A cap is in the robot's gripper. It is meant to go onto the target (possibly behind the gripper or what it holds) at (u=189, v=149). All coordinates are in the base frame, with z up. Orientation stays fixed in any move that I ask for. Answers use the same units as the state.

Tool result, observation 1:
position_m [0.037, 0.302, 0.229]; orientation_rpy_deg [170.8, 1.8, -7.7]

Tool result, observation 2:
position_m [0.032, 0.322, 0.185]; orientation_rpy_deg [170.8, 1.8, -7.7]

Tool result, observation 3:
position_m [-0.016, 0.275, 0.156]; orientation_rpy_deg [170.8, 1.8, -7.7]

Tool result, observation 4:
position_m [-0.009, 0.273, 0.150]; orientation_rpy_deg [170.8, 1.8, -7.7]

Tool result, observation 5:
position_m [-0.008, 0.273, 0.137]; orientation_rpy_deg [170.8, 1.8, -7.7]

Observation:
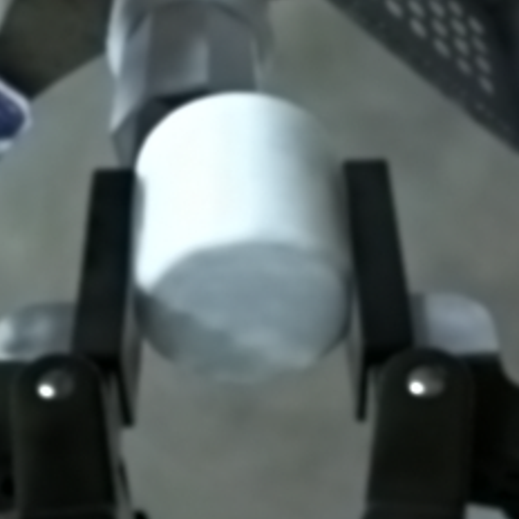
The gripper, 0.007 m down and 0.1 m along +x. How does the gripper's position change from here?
[0.100, 0.000, -0.007]

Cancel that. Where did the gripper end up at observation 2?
[0.032, 0.322, 0.185]

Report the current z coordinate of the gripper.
0.137
